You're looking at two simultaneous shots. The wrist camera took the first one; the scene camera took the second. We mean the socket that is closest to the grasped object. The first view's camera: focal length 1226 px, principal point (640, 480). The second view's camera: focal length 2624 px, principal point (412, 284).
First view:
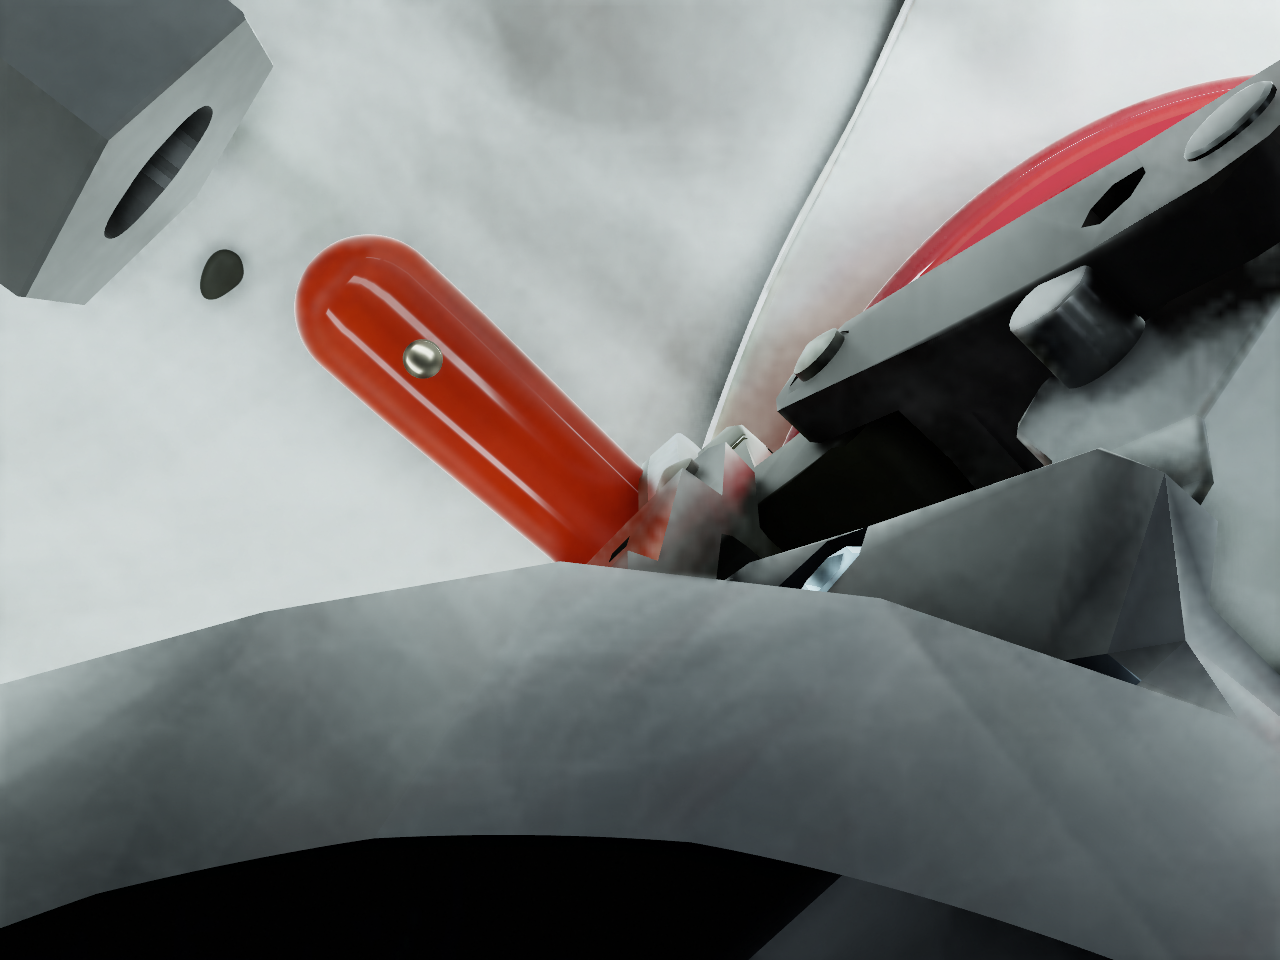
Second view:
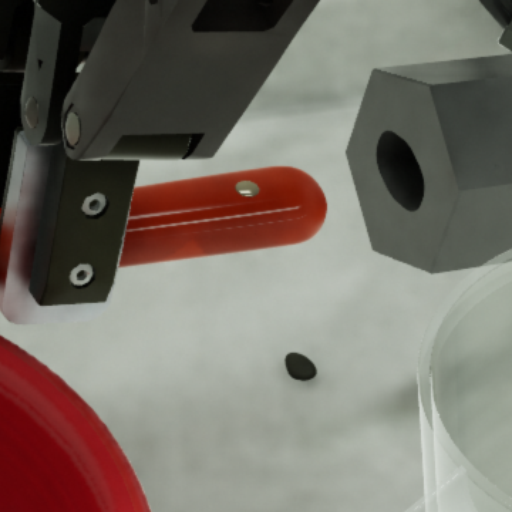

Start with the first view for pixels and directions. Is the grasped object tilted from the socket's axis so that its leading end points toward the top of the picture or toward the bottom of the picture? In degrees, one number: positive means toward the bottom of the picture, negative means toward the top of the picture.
-4

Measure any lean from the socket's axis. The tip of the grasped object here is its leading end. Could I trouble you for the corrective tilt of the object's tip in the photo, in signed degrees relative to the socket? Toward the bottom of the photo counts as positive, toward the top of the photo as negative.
+4°

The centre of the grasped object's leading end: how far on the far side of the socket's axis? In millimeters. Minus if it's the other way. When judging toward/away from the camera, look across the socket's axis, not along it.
2

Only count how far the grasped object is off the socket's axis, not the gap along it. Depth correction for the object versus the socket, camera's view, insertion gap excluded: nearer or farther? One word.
nearer

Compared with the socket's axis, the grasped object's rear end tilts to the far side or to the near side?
far side

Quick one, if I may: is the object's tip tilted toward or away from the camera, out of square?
Toward

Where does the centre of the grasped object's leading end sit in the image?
(313, 258)

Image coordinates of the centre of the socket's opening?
(159, 172)

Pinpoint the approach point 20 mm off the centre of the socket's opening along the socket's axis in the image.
(307, 286)

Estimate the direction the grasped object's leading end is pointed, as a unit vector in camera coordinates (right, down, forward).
[-0.70, -0.65, -0.28]

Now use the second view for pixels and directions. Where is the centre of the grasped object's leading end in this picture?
(323, 199)

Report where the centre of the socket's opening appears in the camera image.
(400, 170)

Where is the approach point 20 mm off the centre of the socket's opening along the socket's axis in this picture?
(311, 182)

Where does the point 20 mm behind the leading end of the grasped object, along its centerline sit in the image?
(226, 213)

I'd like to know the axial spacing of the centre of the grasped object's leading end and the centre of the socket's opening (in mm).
18 mm

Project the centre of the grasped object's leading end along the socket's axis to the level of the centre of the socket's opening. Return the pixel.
(404, 188)

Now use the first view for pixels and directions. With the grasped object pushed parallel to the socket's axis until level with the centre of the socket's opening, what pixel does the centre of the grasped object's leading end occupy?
(180, 154)

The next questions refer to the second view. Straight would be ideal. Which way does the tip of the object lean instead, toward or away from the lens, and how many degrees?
Toward the lens, 7°

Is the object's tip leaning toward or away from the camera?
It's leaning toward the camera.

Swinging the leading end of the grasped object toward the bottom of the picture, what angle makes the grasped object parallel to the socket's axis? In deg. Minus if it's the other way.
1

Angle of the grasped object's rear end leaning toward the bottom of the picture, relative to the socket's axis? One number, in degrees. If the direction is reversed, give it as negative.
1
